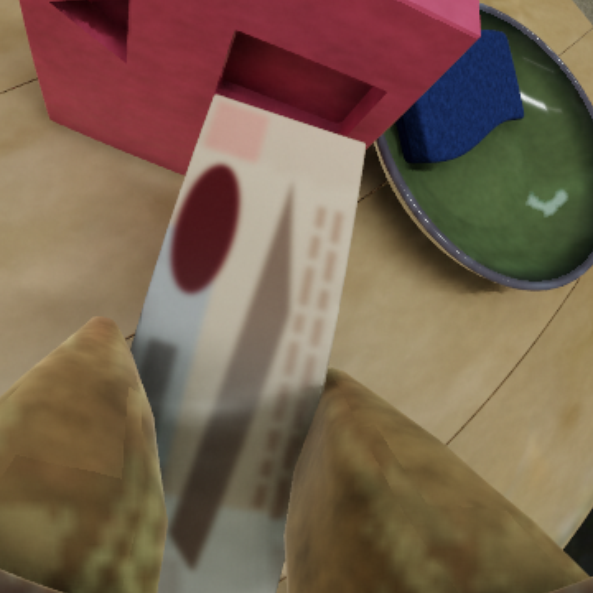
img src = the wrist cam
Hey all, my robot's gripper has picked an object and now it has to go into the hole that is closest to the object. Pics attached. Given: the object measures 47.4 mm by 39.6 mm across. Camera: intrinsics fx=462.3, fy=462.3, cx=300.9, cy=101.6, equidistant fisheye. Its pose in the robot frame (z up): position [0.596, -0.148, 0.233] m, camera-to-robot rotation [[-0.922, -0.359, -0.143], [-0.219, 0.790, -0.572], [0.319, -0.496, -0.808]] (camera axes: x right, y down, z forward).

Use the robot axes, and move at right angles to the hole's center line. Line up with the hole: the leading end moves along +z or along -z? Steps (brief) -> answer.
Move right ≈ 0.0 mm, along [-0.99, 0.00, 0.15]
Move to the far side ≈ -2.0 mm, along [-0.15, 0.00, -0.99]
z: 0.0 × 0.15 + -2.0 × -0.99 = 2.0 mm
Answer: +z
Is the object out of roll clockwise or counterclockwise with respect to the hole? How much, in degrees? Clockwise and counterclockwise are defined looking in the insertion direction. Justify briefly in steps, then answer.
Across its leading end, its midline runs from [208, 123] to [344, 167]
Matched to the hole, that would run from [208, 121] to [342, 168]
So it's rolled about 3° counterclockwise
Answer: 3° counterclockwise
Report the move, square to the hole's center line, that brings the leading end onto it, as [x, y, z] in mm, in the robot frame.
[0.3, 0.0, 2.0]
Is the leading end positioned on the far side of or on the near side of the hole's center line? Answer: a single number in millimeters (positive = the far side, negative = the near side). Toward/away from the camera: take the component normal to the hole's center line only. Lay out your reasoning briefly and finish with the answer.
Leading end at [277, 145], hole at [291, 97]
Gap along the axis ≈ 18.9 mm
Pushed straight in, it lands at [290, 100]
Its miss has a component of 3.3 px to the far side
Scale that way ≈ 1.65 px/mm
Offset = 3.3 / 1.65 = 2.0 mm
Answer: 2.0
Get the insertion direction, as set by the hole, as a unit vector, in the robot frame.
[0.00, -1.00, 0.00]
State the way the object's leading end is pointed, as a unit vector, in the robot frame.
[0.03, -1.00, 0.02]
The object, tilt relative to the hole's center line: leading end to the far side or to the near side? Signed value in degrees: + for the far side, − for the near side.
-1
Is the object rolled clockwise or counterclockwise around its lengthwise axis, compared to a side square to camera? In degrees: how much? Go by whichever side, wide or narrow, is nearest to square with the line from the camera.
7° clockwise
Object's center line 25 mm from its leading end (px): [258, 216]
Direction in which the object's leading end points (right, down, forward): [0.20, -0.81, 0.55]
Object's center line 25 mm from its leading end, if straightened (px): [256, 215]
